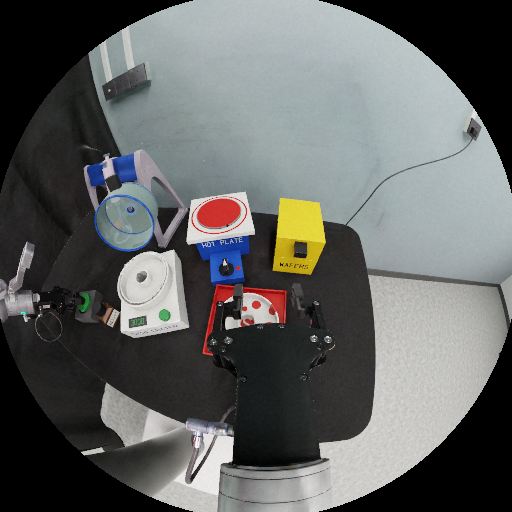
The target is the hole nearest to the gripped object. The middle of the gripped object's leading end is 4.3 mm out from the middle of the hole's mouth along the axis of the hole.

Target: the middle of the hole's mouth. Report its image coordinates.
(84,304)
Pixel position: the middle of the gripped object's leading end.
(85,302)
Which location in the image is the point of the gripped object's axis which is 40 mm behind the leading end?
(75,296)
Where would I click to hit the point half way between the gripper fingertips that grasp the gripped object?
(79,297)
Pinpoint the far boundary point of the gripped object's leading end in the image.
(80,300)
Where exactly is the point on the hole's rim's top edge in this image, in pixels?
(87,296)
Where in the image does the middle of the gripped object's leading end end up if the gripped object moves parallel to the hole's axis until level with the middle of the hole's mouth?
(86,303)
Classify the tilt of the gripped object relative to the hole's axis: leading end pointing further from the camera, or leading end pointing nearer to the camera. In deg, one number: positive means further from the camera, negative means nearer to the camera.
0
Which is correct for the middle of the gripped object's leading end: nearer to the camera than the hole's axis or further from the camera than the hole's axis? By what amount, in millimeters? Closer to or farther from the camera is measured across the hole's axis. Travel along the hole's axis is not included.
Unclear from this view: probably between 13.0 mm nearer and 9.0 mm further. I'd look again from closer, or from another side.
